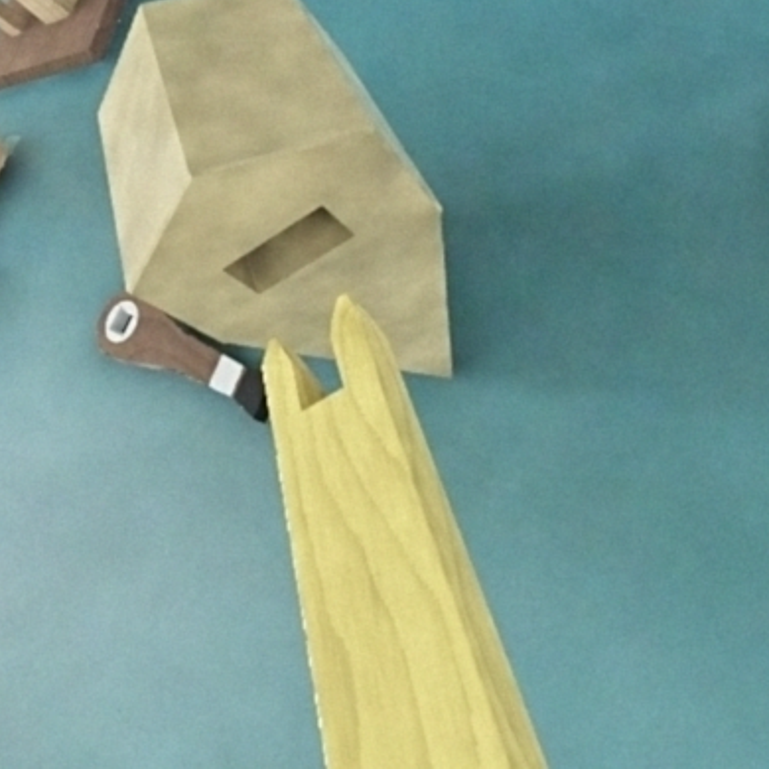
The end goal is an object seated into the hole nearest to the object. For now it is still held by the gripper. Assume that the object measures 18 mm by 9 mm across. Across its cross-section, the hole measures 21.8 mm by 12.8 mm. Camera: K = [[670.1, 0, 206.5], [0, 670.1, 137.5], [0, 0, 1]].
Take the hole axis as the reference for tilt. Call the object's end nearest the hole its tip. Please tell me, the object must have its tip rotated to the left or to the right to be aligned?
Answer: To the left.
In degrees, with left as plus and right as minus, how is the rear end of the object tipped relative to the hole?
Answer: +5°
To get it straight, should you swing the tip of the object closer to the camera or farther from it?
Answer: closer
